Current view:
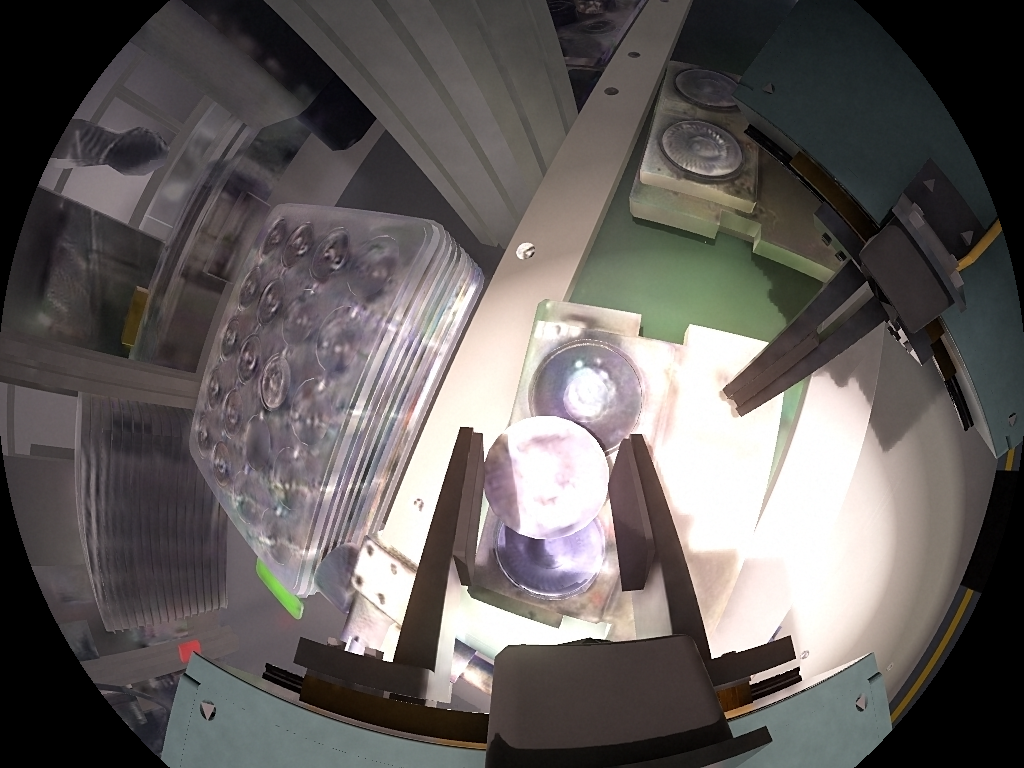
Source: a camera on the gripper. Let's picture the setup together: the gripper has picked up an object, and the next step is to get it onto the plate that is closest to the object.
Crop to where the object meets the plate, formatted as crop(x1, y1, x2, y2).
crop(320, 218, 870, 768)
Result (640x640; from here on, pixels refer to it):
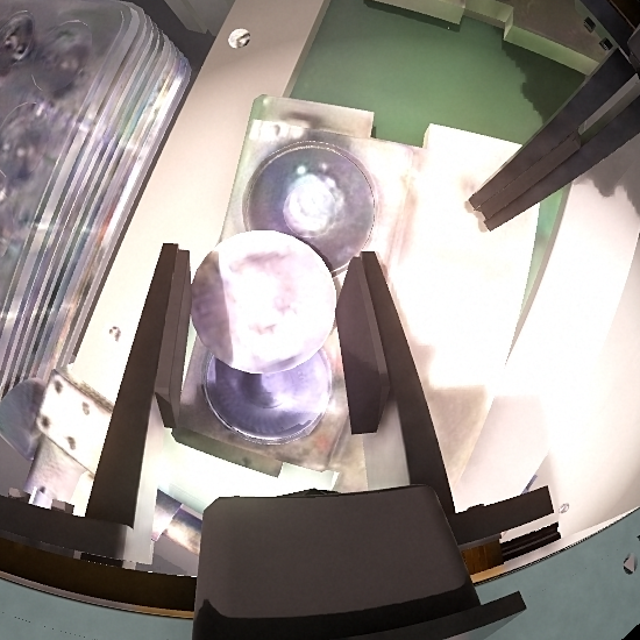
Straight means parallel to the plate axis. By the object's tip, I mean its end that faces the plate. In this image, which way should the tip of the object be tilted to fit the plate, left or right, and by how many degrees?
Right, 16 degrees
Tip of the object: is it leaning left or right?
Left.
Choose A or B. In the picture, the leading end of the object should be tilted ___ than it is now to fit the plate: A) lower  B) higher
B
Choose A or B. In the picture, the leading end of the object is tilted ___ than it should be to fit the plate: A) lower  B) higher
A
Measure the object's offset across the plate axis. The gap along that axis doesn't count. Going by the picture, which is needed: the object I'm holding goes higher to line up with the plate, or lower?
lower
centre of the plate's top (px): (290, 300)
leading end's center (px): (263, 299)
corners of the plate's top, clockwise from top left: (248, 117), (414, 146), (324, 475), (172, 424)
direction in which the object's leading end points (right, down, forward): [0.01, 0.44, 0.90]
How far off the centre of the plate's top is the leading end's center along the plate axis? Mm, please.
Can't tell exactly from nearly end-on: roughly 15 to 31 mm. A look from the side would settle it.
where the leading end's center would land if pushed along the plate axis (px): (277, 293)
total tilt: 24°
